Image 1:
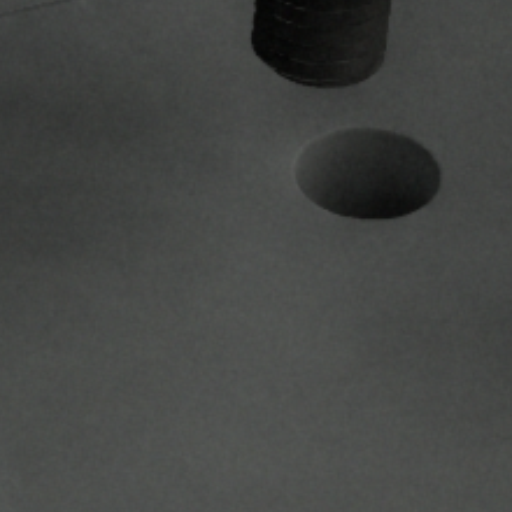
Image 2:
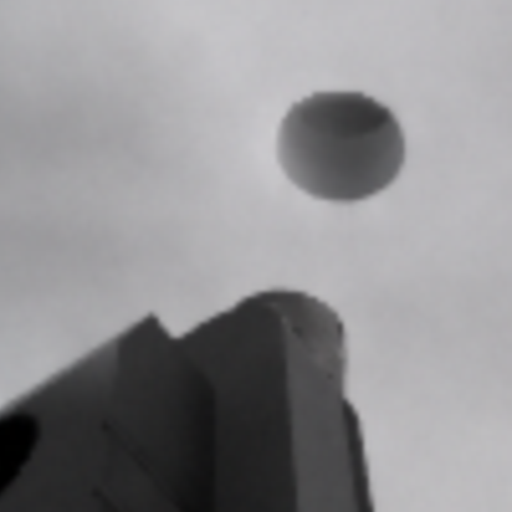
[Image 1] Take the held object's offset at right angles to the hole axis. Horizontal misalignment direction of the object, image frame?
left
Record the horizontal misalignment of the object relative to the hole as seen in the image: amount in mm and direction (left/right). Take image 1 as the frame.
3.6 mm left
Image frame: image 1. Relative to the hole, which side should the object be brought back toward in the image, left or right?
Right
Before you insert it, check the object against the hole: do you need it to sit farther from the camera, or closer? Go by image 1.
Farther
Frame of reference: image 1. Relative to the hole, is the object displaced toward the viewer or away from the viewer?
Toward the viewer
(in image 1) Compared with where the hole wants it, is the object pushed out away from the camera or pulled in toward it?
Pulled in
